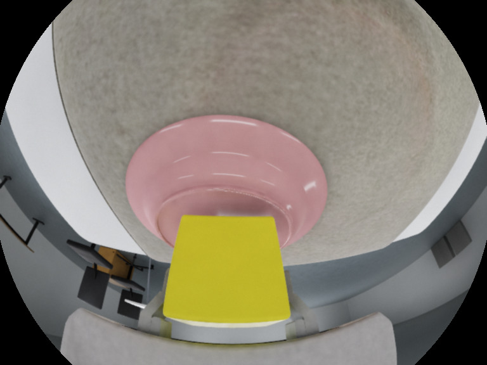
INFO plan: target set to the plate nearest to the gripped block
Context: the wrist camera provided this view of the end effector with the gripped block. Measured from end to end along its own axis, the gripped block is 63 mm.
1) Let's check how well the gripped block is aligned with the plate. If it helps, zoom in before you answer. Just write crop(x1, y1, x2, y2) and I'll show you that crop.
crop(30, 65, 330, 365)
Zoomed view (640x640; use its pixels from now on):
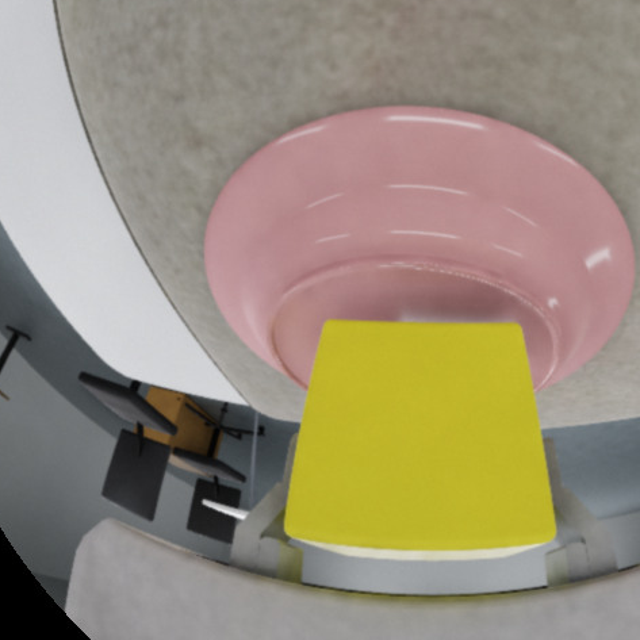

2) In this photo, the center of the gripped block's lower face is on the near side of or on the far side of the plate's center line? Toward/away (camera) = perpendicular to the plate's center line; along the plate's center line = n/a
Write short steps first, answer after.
Leading end at [423, 372], plate at [411, 368]
Gap along the axis ≈ 13.3 mm
Pushed straight on, it lands at [424, 342]
Its miss has a component of 26.6 px to the near side
Scale that way ≈ 1.32 px/mm
Offset = 26.6 / 1.32 = 20.2 mm
Final answer: near side

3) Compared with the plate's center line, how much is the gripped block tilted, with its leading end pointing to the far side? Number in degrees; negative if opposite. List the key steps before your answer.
If it were straight, the gripped block would be seen about 61° from end-on
It's seen about 59° from end-on
Its back end leans 61 - 59 = 2° to the near side, so its leading end points to the far side
Final answer: 2

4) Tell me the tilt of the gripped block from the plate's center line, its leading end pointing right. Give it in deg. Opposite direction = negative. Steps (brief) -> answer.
Leading end at [423, 372]
50 mm back along its center line: [422, 513]
If it were straight, that would be at [420, 514]
The difference has a component of 1.5 px right
At about 3.49 px/mm, that's 1.5 / 3.49 = 0.4 mm
Its back end leans asin(0.4 / 50) = 0° that way
Final answer: 0

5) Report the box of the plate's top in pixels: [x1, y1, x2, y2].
[272, 267, 554, 420]

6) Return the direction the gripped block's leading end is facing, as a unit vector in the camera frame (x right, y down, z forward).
[-0.04, -0.64, 0.77]

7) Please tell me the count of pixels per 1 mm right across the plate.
2.4

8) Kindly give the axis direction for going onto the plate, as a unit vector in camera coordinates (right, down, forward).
[-0.02, -0.66, 0.75]

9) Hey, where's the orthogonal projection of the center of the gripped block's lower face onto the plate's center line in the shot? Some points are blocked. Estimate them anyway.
[410, 396]

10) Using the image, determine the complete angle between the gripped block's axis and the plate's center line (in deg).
2°
